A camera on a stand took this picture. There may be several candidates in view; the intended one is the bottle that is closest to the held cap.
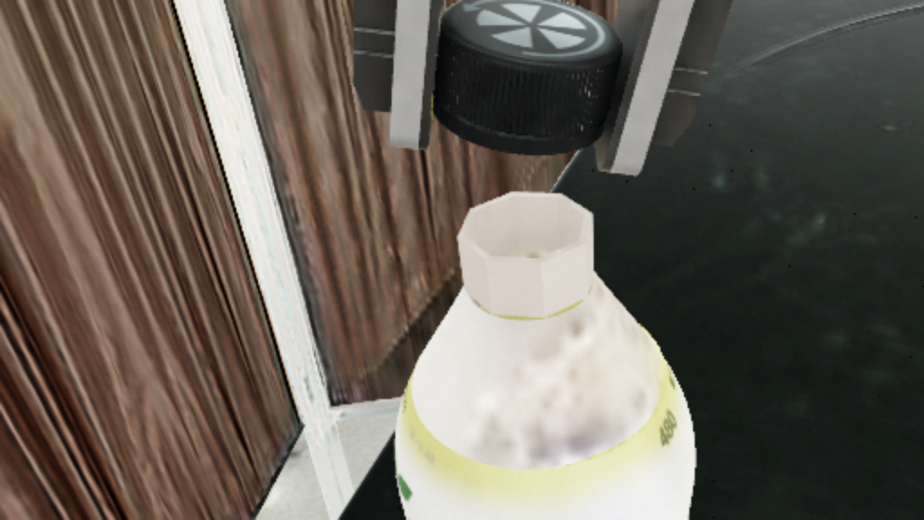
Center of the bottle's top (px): (525, 224)
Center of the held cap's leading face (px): (518, 110)
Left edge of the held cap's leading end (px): (430, 102)
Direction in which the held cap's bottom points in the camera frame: [-0.10, 0.79, 0.60]
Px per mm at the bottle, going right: 5.3
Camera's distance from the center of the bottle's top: 16.2 cm
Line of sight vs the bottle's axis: 58 degrees
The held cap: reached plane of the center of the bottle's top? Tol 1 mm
No
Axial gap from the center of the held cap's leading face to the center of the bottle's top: 20.9 mm
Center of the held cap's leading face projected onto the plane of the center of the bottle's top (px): (526, 210)
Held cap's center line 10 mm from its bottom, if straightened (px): (513, 57)
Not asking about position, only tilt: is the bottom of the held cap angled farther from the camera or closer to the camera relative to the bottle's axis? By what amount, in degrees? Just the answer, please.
3 degrees farther
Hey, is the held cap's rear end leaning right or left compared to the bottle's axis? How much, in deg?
13 degrees right
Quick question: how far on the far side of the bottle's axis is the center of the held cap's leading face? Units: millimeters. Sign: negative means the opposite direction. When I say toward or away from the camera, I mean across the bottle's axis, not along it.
5.3
